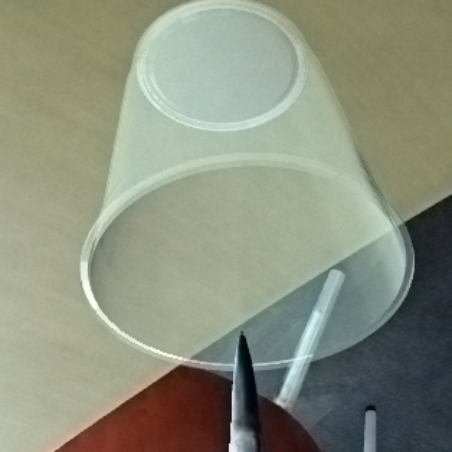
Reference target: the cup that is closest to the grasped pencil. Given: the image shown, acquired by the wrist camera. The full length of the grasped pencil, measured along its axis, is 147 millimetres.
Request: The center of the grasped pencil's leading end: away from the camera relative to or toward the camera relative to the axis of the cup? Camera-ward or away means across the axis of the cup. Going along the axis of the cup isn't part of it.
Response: Toward
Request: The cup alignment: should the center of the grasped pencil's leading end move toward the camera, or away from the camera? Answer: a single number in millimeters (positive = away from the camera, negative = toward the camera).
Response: 6.3
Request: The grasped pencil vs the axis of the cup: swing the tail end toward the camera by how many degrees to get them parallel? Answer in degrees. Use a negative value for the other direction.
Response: 12
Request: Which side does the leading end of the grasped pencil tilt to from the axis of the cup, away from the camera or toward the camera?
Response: Toward
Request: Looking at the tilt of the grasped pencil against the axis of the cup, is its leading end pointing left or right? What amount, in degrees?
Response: 3 degrees right
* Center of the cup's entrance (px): (249, 280)
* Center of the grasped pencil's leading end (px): (241, 331)
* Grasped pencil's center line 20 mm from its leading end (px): (244, 402)
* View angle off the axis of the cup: 49 degrees
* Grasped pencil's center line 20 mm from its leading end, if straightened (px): (247, 395)
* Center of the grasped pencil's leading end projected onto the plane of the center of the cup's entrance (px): (234, 267)
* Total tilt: 12 degrees
